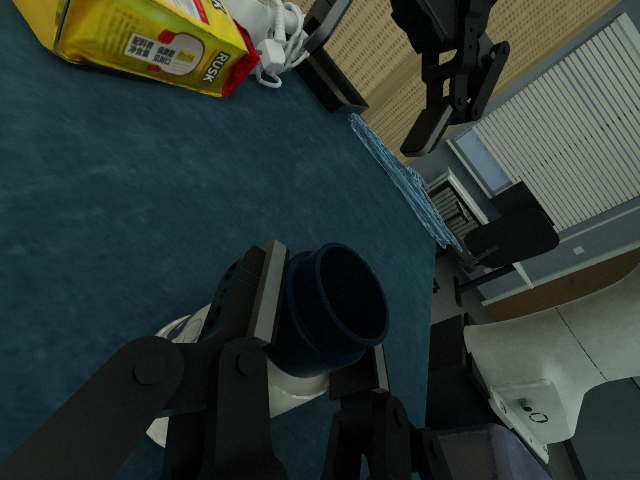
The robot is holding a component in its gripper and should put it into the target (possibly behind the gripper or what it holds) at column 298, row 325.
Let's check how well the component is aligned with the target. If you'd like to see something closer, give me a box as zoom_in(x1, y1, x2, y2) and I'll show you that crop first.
zoom_in(180, 220, 400, 440)
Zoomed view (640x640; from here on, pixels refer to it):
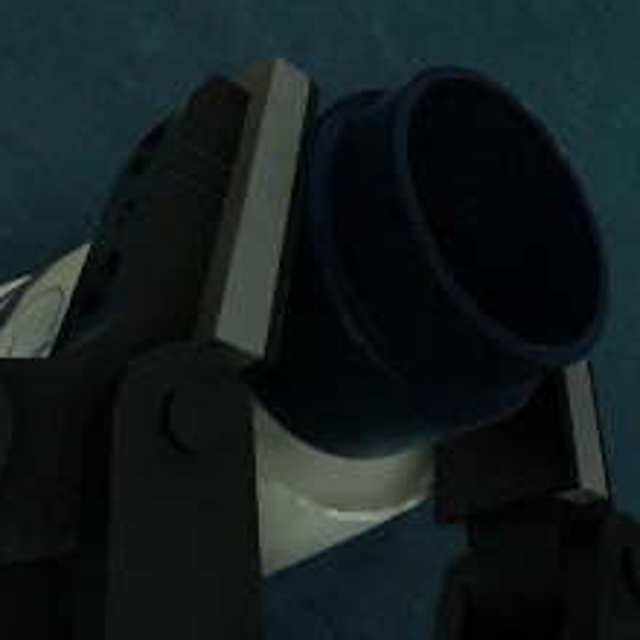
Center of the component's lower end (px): (336, 293)
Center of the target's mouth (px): (345, 307)
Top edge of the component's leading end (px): (272, 156)
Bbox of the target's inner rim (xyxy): [186, 144, 470, 512]
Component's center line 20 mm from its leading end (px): (442, 237)
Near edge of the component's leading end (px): (218, 355)
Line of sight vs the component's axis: 45°
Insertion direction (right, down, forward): [-0.68, 0.51, 0.53]
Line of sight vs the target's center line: 45°
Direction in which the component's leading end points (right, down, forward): [-0.68, 0.49, 0.54]
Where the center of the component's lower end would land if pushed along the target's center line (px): (313, 306)

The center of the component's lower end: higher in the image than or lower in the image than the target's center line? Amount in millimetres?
2 mm higher

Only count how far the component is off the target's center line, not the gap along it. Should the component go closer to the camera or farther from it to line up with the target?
Farther

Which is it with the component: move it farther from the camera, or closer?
Move it farther from the camera, 5 mm.
